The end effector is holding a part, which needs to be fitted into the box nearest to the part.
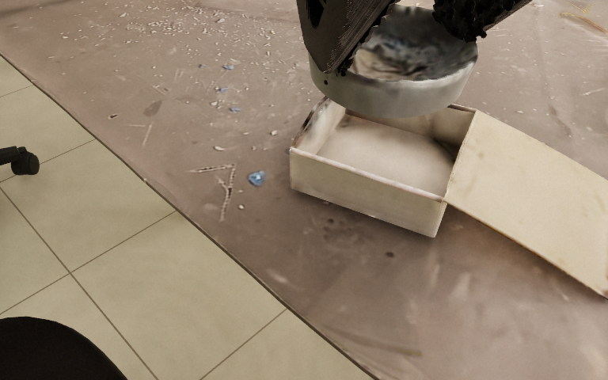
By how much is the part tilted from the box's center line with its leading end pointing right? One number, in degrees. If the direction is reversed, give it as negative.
-1
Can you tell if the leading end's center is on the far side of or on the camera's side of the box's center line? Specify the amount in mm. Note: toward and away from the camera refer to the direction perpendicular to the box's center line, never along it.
Far side, 1 mm
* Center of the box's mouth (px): (389, 129)
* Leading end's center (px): (385, 76)
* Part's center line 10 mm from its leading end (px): (389, 48)
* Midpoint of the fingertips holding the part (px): (387, 46)
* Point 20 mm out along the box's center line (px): (397, 79)
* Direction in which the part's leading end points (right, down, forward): [-0.03, 0.71, 0.70]
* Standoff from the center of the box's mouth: 20 mm
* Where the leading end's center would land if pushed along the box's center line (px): (378, 127)
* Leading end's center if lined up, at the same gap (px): (397, 79)
